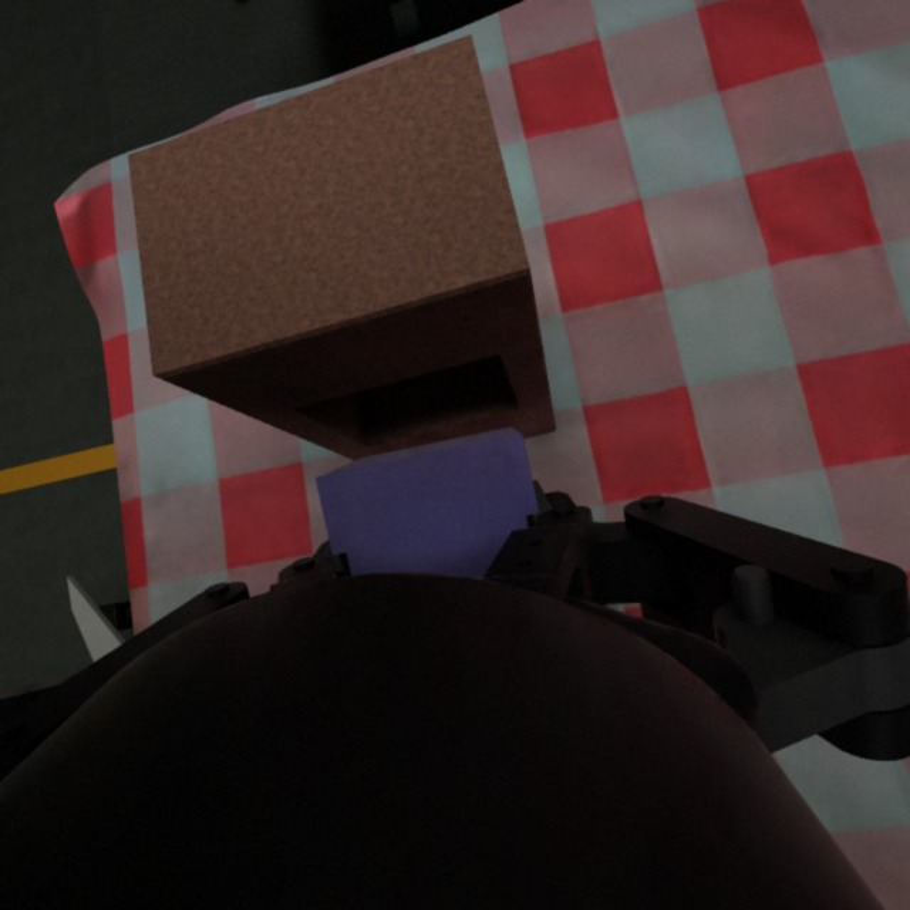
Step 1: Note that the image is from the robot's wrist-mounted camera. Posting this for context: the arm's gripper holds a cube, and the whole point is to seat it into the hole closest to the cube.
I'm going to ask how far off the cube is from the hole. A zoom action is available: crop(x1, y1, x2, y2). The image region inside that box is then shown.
crop(240, 230, 670, 660)
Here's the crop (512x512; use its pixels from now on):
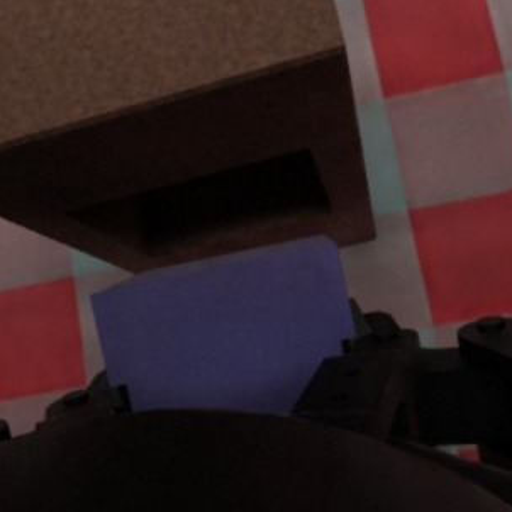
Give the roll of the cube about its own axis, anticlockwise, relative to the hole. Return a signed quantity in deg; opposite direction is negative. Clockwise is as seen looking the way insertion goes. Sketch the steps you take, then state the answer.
Across its leading end, its midline runs from (119, 280) to (329, 235)
Matched to the hole, that would run from (122, 279) to (329, 236)
So it's rolled about 5° clockwise
Final answer: -5
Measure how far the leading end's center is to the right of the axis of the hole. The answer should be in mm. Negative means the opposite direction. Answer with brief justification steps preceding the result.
Leading end at (223, 258), hole at (215, 212)
Gap along the axis ≈ 12.4 mm
Pushed straight in, it lands at (213, 208)
Its miss has a component of 1.7 px to the left
Scale that way ≈ 4.18 px/mm
Offset = 1.7 / 4.18 = 0.4 mm
Final answer: -0.4
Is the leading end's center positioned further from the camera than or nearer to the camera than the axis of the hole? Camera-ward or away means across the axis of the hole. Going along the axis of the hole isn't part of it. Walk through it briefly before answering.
Leading end at (223, 258), hole at (215, 212)
Gap along the axis ≈ 12.4 mm
Pushed straight in, it lands at (213, 208)
Its miss has a component of 4.8 px nearer to the camera
Scale that way ≈ 1.18 px/mm
Offset = 4.8 / 1.18 = 4.1 mm
Final answer: nearer
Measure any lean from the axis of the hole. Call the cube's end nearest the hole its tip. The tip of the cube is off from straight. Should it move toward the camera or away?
away
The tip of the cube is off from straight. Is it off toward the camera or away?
toward
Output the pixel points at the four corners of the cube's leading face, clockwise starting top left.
(87, 292), (142, 271), (324, 232), (336, 239)
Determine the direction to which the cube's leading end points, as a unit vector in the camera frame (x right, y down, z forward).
[-0.21, -0.98, -0.06]
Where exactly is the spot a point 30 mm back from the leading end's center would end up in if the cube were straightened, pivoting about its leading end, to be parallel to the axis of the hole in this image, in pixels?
(249, 385)
